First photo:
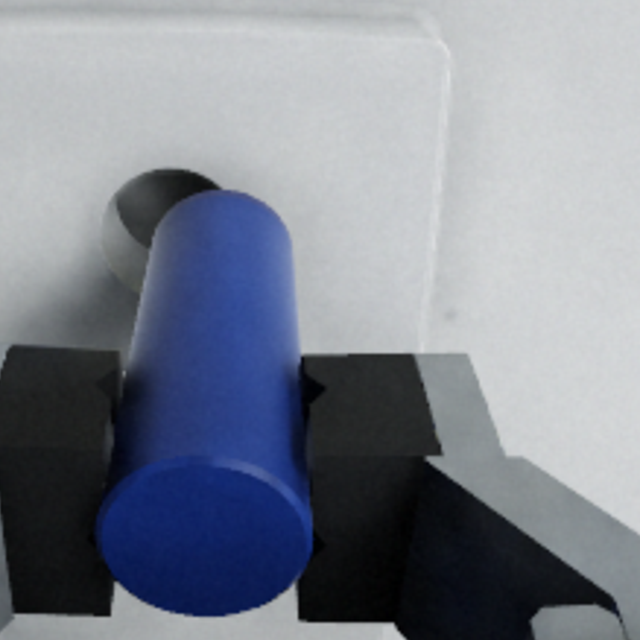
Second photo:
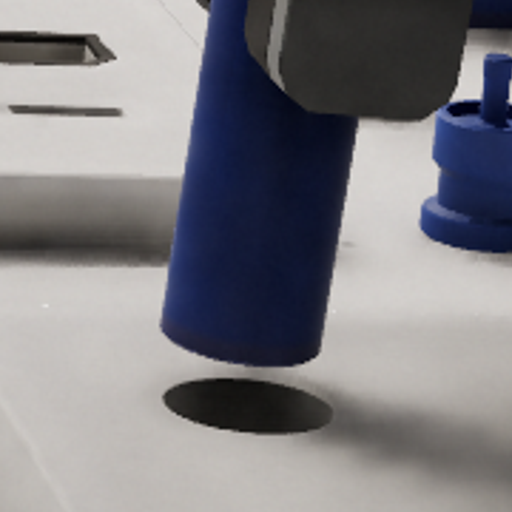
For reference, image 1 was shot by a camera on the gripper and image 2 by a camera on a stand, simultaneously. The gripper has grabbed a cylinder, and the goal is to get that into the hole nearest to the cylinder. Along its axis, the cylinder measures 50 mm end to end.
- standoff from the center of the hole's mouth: 4 mm
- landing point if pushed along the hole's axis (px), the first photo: (223, 239)
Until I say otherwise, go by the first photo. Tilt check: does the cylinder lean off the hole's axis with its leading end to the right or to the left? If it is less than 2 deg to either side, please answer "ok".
ok
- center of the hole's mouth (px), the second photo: (248, 405)
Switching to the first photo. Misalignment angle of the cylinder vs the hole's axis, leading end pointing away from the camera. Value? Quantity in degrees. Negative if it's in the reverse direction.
-3.4
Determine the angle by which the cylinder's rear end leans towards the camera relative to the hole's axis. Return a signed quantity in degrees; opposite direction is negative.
-3.4
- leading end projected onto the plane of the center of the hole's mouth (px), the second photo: (235, 385)
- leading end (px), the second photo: (239, 342)
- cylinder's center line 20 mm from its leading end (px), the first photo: (216, 342)
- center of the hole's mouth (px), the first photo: (171, 236)
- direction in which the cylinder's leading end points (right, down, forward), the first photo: [0.06, -0.42, 0.90]
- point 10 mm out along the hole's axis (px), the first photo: (164, 269)
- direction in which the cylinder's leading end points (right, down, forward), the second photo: [-0.16, 0.94, 0.30]
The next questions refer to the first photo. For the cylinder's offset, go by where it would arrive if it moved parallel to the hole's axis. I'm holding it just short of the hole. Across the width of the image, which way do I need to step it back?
To the left.
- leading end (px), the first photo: (222, 253)
